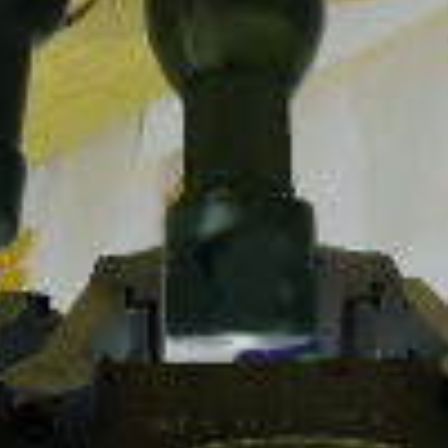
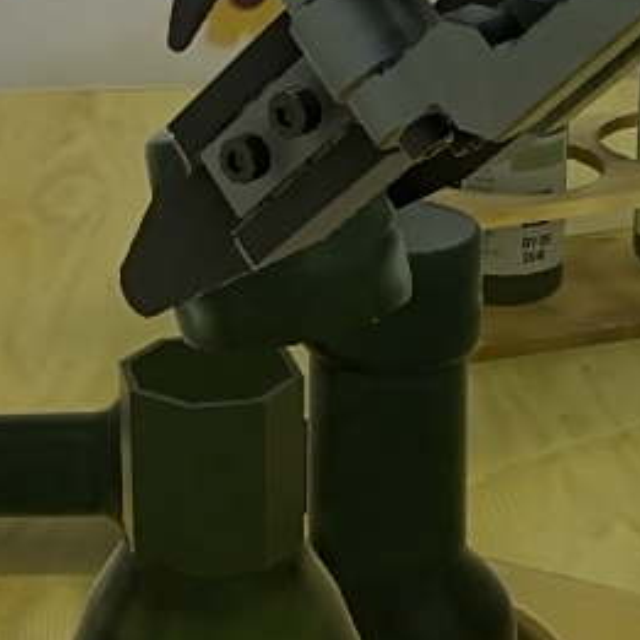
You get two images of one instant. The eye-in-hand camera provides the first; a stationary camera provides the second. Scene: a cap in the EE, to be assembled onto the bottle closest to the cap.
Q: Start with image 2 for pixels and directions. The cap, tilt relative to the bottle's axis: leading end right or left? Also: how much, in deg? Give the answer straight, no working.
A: 12° right
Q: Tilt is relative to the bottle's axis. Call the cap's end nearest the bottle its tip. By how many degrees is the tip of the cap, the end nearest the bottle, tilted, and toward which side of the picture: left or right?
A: 12° to the right
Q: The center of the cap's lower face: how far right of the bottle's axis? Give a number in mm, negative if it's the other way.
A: 12.2
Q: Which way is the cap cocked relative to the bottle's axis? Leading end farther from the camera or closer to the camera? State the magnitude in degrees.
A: 10° closer
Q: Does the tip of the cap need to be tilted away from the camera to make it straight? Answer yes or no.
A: yes
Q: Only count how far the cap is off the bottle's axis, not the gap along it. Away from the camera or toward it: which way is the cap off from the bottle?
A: toward
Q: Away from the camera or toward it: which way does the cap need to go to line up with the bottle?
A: away
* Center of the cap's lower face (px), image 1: (239, 205)
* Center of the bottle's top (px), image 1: (240, 197)
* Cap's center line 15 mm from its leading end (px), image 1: (240, 276)
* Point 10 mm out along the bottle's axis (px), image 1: (241, 236)
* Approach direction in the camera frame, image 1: [0.02, -0.78, 0.63]
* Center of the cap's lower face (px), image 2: (298, 322)
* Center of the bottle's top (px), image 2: (209, 368)
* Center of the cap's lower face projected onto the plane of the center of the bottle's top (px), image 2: (298, 397)
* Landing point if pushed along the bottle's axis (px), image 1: (238, 161)
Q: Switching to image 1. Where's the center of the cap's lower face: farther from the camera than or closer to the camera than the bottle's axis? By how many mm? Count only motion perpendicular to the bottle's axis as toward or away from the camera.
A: 15.4 mm closer
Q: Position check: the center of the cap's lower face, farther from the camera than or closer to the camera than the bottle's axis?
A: Closer
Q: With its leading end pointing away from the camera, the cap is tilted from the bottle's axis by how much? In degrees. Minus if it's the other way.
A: -15
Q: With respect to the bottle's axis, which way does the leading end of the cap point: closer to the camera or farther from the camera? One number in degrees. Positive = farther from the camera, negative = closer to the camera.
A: -15
